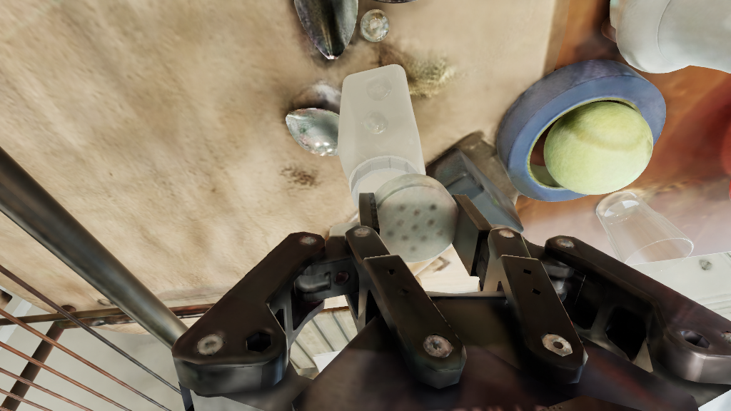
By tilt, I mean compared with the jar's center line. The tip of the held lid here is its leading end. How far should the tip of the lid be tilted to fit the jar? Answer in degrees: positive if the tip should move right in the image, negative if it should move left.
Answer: +5°
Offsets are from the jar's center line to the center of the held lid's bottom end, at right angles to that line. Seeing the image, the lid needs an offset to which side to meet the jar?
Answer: The left
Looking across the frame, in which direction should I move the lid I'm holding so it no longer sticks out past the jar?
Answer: To the left.
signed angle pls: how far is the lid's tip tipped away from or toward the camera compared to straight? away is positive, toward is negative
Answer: +21°
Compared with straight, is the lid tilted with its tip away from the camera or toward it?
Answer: It's tilted with its tip away from the camera.
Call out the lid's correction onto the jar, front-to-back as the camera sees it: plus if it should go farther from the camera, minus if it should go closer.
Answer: -3.6 mm
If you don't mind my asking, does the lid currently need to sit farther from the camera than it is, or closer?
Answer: closer
